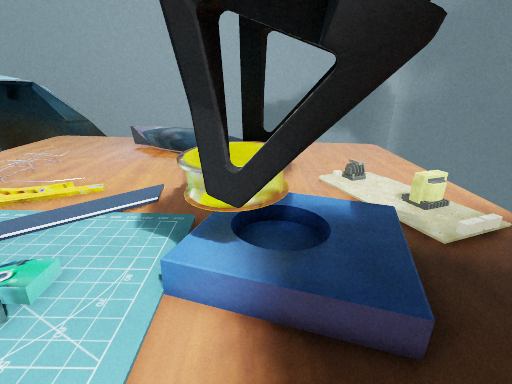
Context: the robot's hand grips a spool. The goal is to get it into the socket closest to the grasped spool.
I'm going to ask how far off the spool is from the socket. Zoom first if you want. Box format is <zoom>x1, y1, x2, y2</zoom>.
<zoom>110, 70, 410, 370</zoom>
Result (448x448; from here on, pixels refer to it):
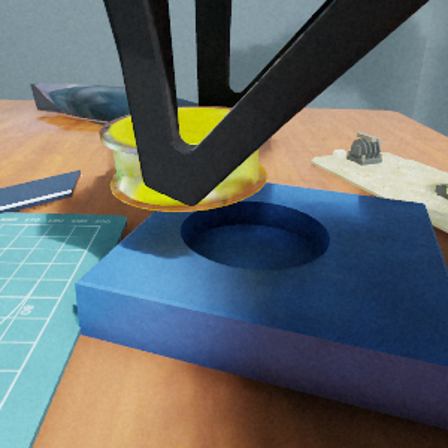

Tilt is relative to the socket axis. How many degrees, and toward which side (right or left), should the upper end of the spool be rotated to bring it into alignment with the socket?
3.8° to the right

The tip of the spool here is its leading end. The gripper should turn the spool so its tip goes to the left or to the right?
So the tip goes to the left.

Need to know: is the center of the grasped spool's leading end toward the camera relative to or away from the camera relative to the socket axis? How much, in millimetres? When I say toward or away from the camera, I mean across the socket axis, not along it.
Toward, 6.4 mm

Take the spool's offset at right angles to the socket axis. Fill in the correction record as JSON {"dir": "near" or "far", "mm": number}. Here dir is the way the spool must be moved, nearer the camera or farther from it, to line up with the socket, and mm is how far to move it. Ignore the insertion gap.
{"dir": "far", "mm": 6.4}

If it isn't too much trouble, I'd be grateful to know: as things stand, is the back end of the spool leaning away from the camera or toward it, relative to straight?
Toward

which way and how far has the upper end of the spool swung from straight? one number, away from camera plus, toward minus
-2.8°
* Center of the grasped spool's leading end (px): x=189, y=176
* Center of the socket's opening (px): x=254, y=230
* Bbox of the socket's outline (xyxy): [180, 201, 329, 269]
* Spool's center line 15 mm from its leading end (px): x=186, y=130
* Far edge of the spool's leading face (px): x=195, y=151
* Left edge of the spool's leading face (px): x=112, y=178
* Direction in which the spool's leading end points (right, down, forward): [0.04, 0.92, 0.39]
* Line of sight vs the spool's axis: 67.8°
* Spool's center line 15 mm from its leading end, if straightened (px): x=189, y=129
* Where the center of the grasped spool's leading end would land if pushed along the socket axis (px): x=189, y=236
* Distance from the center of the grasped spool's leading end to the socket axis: 22.9 mm
